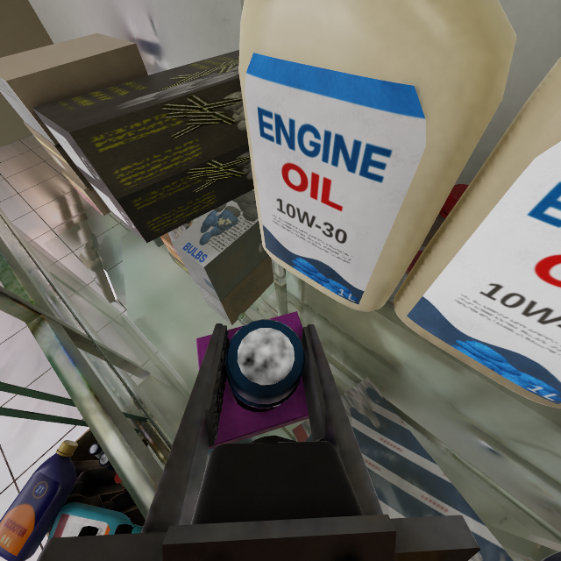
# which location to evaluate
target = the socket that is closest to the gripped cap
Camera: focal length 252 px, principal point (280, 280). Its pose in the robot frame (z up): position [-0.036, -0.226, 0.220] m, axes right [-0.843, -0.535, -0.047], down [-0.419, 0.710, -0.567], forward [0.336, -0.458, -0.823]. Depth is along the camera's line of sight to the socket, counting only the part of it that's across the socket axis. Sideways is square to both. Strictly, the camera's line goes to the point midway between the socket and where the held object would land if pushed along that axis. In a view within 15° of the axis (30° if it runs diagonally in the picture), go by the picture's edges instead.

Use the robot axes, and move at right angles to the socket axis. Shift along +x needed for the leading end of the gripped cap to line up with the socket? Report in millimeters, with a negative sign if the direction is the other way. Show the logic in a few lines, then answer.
Move right ≈ -3.6 mm, along [-0.55, -0.83, 0.00]
Move to the far side ≈ 4.1 mm, along [0.83, -0.55, 0.00]
x: -3.6 × -0.55 + 4.1 × 0.83 = 5.4 mm
So: 5.4
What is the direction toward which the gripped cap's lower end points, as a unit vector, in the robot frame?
[0.13, 0.05, -0.99]
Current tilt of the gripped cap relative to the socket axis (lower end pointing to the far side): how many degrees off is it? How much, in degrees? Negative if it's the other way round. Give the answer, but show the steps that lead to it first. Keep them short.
Lower end at (264, 367)
20 mm back along its center line: (265, 357)
If it were straight, that would be at (260, 356)
The difference has a component of 3.0 px to the near side
At about 1.94 px/mm, that's 3.0 / 1.94 = 1.5 mm
Its upper end leans asin(1.5 / 20) = 4° that way, so its lower end points to the far side
So: 4
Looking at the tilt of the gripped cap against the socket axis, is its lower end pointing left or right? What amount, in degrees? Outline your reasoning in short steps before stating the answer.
Lower end at (264, 367)
20 mm back along its center line: (265, 357)
If it were straight, that would be at (260, 356)
The difference has a component of 4.5 px right
At about 2.02 px/mm, that's 4.5 / 2.02 = 2.2 mm
Its upper end leans asin(2.2 / 20) = 6° that way, so its lower end points left
So: 6° left
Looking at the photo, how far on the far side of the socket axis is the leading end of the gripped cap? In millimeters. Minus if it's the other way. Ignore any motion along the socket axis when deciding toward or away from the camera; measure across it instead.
-4.1
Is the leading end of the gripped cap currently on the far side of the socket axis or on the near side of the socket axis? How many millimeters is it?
4.1 mm to the near side
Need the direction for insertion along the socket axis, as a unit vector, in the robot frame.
[0.00, 0.00, -1.00]
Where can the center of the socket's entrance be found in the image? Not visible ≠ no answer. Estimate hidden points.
(260, 374)
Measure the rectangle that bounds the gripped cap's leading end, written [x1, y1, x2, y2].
[226, 332, 300, 408]
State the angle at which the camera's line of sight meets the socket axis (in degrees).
16
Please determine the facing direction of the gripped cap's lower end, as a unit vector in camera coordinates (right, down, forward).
[-0.09, 0.54, 0.83]
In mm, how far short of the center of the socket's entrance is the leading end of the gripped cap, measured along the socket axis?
23.1 mm
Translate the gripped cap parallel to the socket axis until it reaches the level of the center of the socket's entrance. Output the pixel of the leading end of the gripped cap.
(267, 377)
